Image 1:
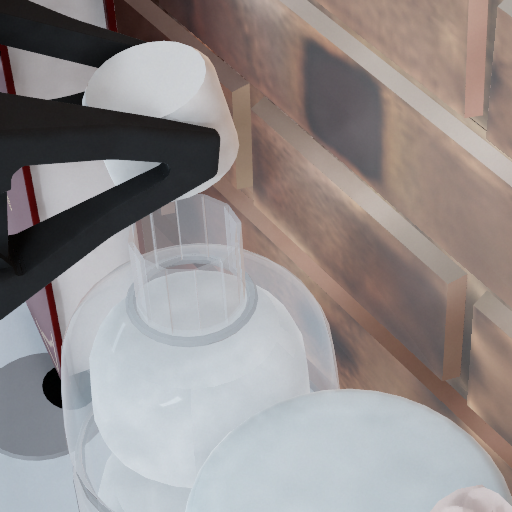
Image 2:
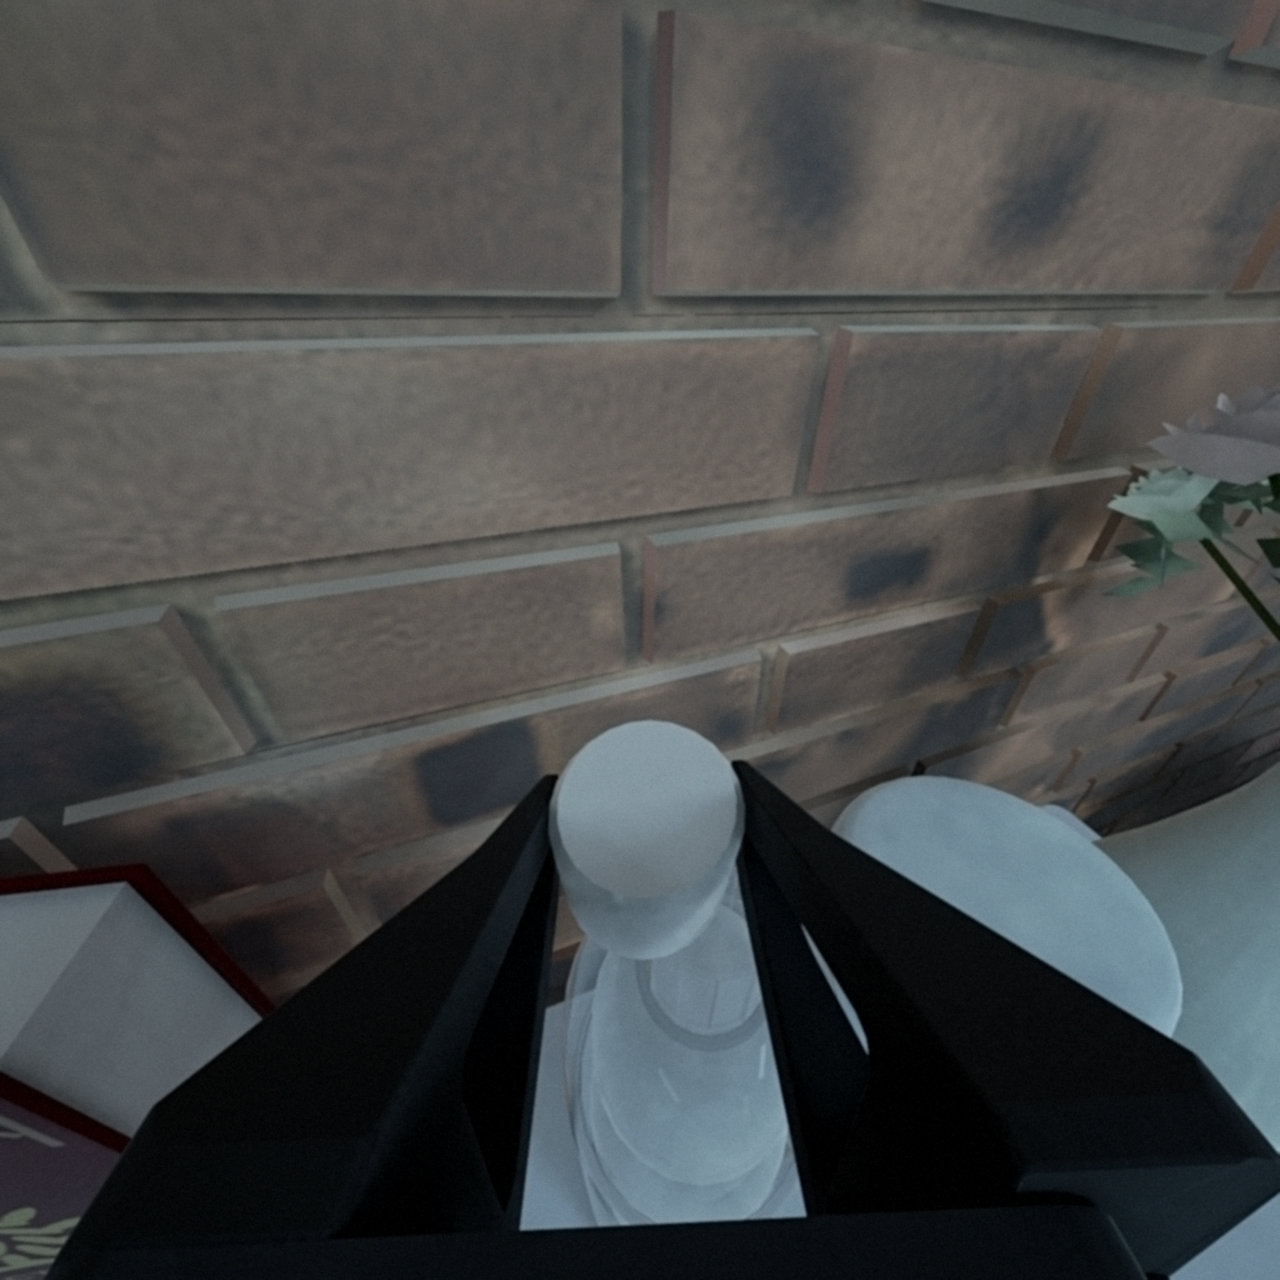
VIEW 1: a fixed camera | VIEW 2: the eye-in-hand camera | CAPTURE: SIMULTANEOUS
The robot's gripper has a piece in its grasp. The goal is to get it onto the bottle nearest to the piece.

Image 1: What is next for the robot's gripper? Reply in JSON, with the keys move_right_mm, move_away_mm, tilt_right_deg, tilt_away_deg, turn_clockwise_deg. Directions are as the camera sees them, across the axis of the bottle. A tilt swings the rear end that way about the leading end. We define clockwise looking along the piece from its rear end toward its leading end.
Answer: {"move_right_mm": 0.7, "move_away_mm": -16.0, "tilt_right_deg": 12, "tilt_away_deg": 1, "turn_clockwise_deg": 0}
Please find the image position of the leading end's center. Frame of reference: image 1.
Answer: (174, 155)
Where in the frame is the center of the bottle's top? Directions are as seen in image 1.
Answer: (184, 232)
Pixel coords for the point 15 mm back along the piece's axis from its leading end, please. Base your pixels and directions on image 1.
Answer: (158, 118)
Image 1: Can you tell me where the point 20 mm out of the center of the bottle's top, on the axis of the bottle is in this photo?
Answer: (179, 180)
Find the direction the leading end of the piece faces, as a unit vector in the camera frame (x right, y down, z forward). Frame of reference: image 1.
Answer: [0.25, 0.64, 0.73]
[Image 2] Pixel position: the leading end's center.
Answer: (646, 861)
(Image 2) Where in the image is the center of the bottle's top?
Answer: (713, 905)
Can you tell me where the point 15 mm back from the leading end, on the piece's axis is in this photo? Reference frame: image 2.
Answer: (646, 833)
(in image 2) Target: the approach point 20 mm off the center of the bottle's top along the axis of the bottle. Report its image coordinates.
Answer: (721, 855)
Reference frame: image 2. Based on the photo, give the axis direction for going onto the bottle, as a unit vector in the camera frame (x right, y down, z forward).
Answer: [0.00, 0.82, 0.57]
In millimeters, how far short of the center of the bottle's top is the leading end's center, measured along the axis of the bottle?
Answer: 14.7 mm
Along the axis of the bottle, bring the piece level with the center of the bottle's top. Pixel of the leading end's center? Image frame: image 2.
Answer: (645, 897)
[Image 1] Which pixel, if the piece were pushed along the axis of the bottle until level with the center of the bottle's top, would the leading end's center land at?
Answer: (178, 193)
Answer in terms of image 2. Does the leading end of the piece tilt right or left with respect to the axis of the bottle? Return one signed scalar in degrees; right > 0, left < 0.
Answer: -1.3
